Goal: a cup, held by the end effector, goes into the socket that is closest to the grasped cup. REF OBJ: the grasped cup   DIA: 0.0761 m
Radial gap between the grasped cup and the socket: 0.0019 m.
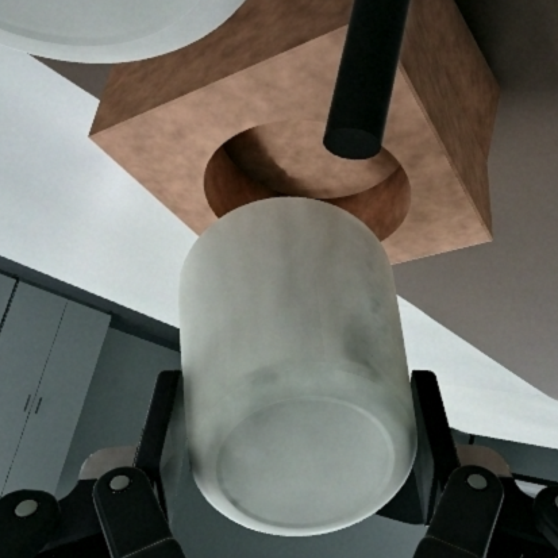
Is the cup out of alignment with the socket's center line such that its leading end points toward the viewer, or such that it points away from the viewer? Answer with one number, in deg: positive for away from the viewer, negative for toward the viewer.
+29
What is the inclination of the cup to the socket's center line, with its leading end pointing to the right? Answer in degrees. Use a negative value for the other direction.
-7
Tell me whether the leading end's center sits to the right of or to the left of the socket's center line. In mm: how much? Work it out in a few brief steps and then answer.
Leading end at [287, 297], socket at [306, 198]
Gap along the axis ≈ 44.2 mm
Pushed straight in, it lands at [298, 200]
Its miss has a component of 8.5 px to the left
Scale that way ≈ 2.58 px/mm
Offset = 8.5 / 2.58 = 3.3 mm
So: left, 3.3 mm
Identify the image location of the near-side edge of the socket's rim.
[315, 121]
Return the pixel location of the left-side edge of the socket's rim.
[203, 186]
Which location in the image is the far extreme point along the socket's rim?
[300, 256]
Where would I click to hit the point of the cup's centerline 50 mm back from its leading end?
[297, 384]
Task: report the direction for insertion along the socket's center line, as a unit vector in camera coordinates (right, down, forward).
[0.07, -0.86, 0.51]
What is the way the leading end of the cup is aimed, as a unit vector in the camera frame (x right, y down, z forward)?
[-0.09, -0.51, 0.85]
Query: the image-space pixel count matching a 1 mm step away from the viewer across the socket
1.7
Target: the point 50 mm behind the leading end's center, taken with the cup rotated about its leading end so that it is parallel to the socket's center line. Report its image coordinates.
[272, 432]
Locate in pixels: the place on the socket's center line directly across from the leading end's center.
[296, 295]
